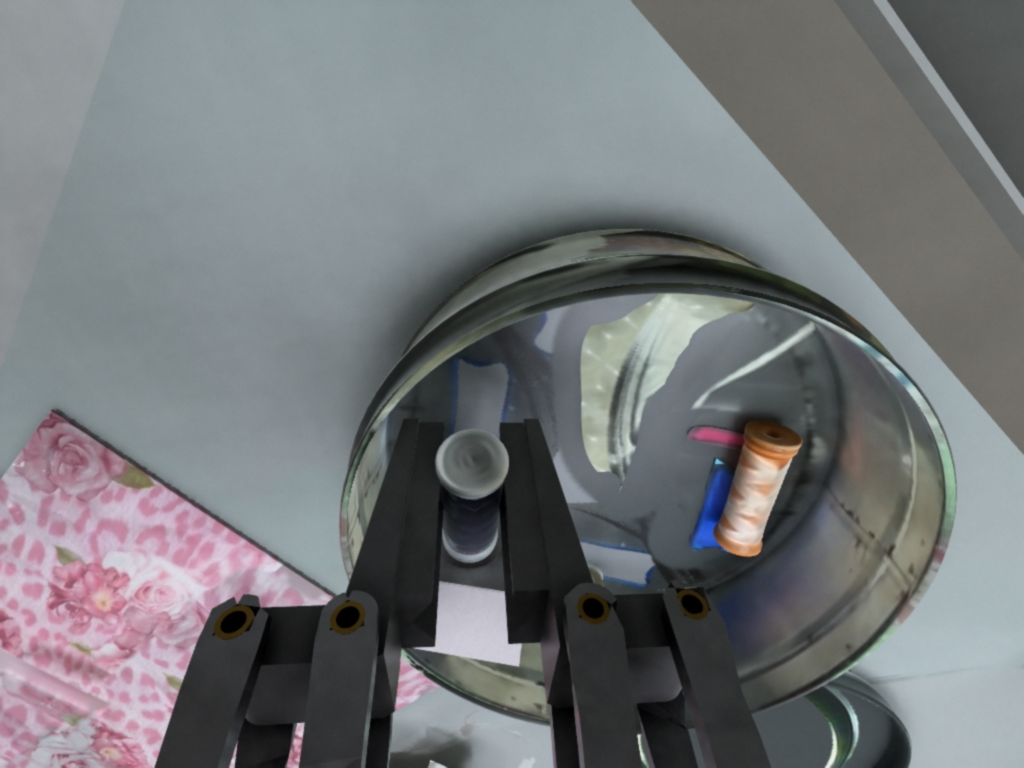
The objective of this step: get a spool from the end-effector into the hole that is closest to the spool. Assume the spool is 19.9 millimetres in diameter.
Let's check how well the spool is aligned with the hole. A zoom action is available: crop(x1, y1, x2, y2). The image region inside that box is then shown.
crop(280, 320, 560, 600)
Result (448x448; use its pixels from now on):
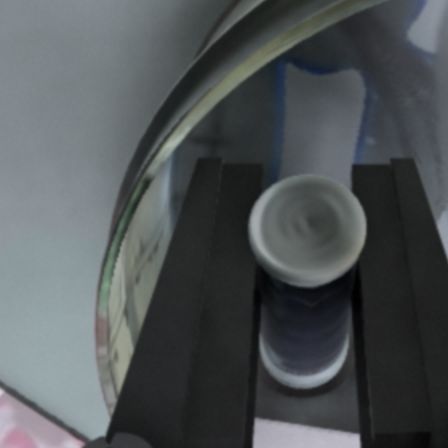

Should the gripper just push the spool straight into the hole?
No. Swing the spool's tail end 26° away from the camera, pivoting on its leading end. Then slide it straight in.
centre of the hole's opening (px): (304, 356)
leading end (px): (304, 344)
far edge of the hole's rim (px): (304, 320)
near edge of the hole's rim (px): (304, 397)
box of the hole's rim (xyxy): [253, 320, 354, 397]
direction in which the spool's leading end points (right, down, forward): [-0.08, 0.60, 0.79]
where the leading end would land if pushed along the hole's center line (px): (304, 357)
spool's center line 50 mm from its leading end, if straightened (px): (306, 155)
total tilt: 26°
